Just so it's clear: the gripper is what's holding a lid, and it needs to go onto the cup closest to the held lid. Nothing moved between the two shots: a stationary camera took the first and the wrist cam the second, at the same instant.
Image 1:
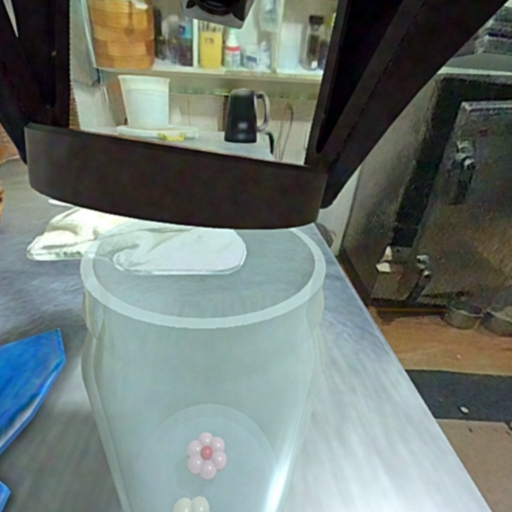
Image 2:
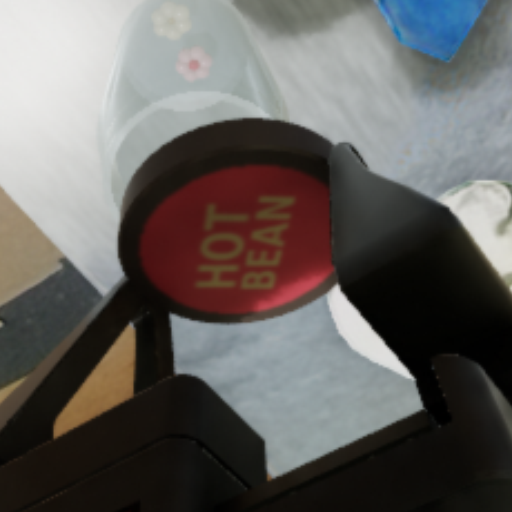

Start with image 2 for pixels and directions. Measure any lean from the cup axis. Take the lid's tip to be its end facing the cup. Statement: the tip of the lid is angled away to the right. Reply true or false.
true

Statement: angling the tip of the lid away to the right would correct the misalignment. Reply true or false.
false

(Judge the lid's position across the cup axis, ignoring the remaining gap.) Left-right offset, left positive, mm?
-11 mm

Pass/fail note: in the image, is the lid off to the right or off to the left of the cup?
Off to the right

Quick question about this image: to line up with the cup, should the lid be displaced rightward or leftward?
It should be displaced leftward.

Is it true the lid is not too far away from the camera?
No

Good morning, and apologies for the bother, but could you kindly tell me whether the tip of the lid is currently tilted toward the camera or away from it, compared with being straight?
Toward

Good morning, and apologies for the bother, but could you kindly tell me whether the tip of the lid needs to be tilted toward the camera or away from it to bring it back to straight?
Away

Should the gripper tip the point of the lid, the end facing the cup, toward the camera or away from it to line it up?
Away from it
